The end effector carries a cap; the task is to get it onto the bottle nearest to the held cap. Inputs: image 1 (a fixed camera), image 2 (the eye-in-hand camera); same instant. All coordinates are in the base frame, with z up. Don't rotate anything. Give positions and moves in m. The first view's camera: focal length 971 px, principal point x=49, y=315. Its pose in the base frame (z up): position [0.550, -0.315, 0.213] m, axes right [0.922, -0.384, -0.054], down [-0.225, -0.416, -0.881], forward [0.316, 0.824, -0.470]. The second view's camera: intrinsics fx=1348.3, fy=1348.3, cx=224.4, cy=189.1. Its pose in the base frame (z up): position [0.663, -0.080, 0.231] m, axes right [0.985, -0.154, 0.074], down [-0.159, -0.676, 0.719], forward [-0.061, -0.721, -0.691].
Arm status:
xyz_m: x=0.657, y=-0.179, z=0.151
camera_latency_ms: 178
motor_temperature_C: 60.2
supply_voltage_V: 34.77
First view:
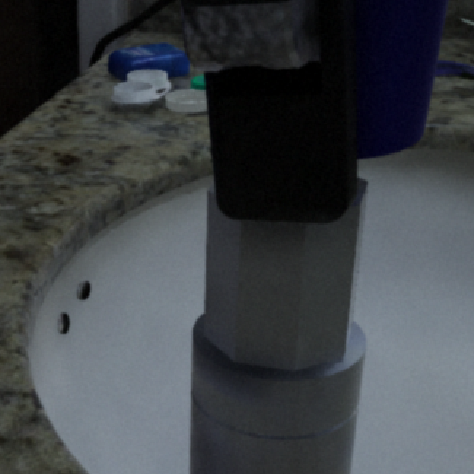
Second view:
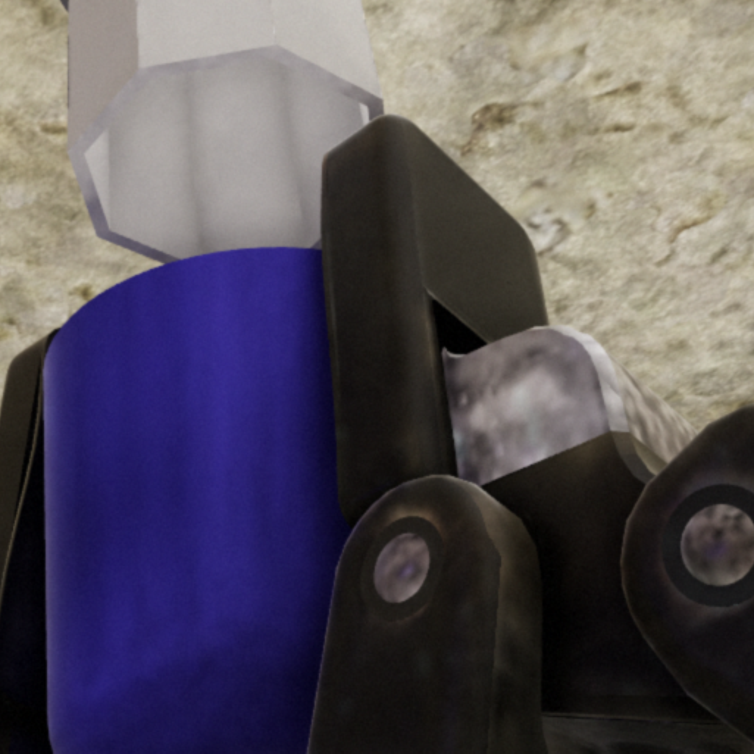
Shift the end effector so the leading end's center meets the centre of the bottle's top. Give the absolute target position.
x=0.658, y=-0.170, z=0.135
